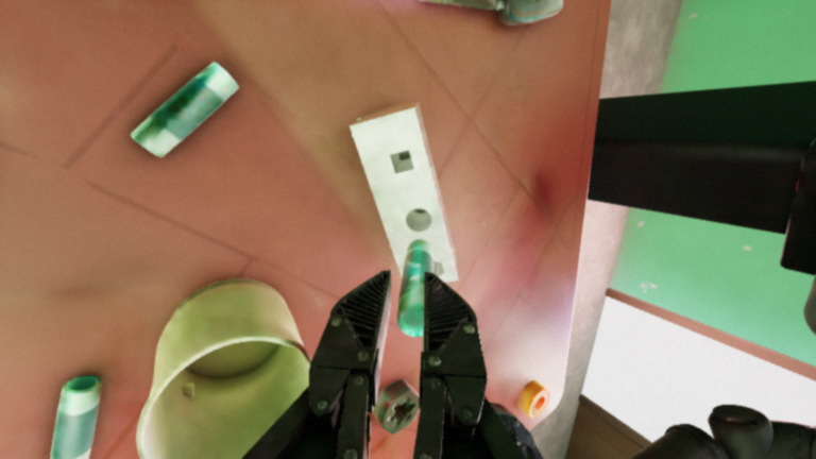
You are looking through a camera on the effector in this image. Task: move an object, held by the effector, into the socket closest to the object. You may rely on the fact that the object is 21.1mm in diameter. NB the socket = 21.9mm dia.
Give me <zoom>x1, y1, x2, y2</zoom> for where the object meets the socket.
<zoom>340, 200, 510, 370</zoom>
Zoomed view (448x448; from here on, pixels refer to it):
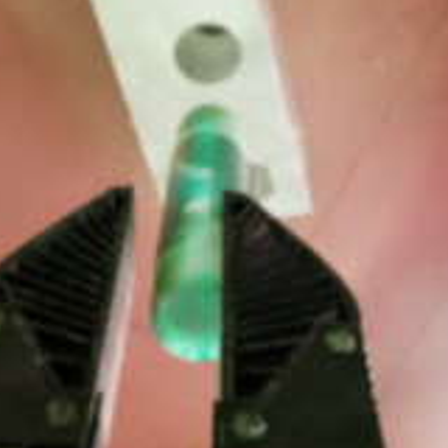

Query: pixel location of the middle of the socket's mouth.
[207, 54]

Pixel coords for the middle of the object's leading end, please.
[210, 133]

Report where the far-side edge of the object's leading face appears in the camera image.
[207, 163]

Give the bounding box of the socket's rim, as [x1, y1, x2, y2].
[173, 22, 241, 84]

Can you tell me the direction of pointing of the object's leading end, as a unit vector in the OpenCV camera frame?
[0.06, -0.33, 0.94]

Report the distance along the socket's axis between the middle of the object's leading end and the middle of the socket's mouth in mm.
28 mm

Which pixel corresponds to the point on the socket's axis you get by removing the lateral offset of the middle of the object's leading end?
[202, 95]

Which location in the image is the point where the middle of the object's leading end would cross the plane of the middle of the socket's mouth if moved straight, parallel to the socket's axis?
[214, 89]

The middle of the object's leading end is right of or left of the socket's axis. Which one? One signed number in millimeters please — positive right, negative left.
4

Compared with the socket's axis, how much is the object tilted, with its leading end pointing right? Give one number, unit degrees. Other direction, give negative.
-1

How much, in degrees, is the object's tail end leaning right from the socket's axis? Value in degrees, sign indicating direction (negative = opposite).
1

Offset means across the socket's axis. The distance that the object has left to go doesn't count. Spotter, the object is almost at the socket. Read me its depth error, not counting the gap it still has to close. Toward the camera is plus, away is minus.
-13 mm

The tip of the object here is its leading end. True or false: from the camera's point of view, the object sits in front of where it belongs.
False

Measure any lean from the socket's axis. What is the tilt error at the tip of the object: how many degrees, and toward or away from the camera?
8° away from the camera
